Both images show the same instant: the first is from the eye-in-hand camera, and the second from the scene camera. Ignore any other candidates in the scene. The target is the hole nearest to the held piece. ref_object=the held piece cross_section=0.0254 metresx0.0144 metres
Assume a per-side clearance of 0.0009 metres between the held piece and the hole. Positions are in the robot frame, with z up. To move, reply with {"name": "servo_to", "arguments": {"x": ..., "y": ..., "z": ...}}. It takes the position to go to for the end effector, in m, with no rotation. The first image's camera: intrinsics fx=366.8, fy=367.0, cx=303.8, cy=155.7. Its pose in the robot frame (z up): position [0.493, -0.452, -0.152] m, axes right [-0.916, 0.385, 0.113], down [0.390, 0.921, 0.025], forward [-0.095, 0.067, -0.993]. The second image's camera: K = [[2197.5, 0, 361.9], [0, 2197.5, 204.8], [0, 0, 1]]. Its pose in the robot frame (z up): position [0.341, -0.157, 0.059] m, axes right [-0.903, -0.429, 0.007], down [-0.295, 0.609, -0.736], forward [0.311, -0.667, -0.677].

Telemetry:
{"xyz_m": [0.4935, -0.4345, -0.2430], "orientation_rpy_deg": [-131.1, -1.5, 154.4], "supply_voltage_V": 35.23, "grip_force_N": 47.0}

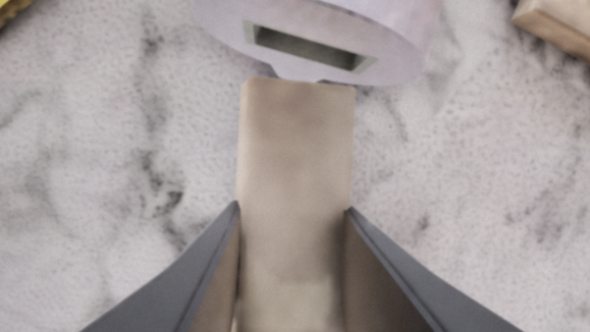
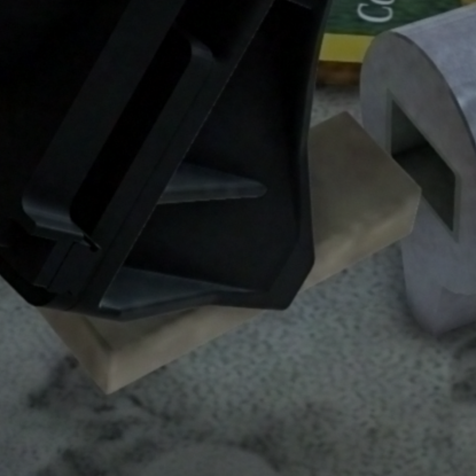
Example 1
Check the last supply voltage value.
35.23 V

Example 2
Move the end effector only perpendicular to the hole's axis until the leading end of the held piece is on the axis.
{"name": "servo_to", "arguments": {"x": 0.4931, "y": -0.4342, "z": -0.2450}}

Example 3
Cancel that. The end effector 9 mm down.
{"name": "servo_to", "arguments": {"x": 0.4935, "y": -0.4345, "z": -0.2520}}
